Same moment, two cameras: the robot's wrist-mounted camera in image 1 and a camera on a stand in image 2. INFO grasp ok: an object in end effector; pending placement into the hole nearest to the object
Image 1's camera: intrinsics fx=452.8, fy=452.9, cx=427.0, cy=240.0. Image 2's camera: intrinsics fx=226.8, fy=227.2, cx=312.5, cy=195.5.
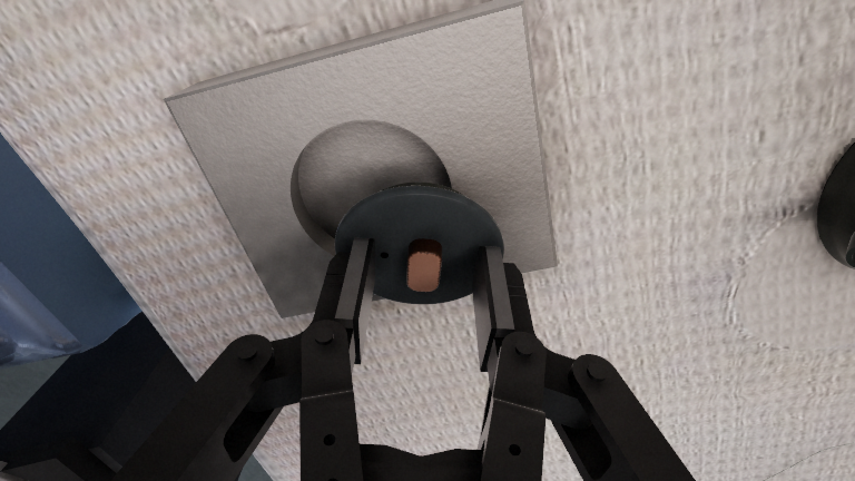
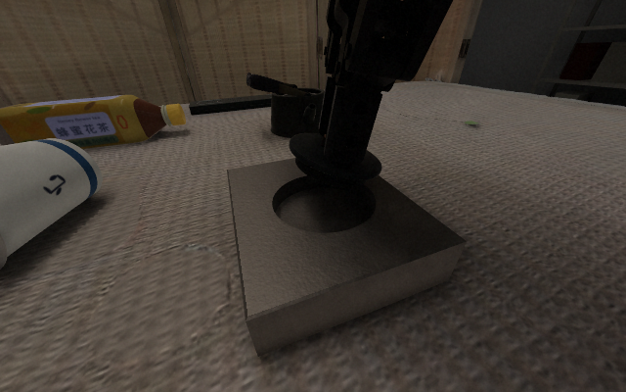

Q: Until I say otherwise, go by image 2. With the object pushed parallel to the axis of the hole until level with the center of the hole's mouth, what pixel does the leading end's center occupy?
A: [330, 181]

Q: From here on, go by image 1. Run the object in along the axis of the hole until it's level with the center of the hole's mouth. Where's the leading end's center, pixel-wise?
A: [421, 218]

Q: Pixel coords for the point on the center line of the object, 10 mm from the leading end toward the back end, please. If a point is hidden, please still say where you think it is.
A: [419, 251]

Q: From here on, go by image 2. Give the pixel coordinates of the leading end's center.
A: [331, 168]

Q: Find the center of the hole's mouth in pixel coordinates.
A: [323, 197]

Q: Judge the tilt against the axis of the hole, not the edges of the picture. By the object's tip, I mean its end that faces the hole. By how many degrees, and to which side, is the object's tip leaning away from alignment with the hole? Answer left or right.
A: 15.7 degrees, left

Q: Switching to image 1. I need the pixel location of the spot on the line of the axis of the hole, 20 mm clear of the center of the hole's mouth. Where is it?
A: [364, 225]

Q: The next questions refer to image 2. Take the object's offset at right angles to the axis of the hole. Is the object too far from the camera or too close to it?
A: Too far from the camera, by 20.4 mm.

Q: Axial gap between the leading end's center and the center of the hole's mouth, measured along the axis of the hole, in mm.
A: 10.1 mm

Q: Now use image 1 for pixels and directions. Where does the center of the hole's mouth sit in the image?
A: [371, 200]

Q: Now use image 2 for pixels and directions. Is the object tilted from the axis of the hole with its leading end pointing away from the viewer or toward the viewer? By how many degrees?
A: 2.2° toward

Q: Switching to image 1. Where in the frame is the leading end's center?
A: [420, 231]

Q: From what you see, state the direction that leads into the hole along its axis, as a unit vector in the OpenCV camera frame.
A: [0.02, -0.52, 0.86]
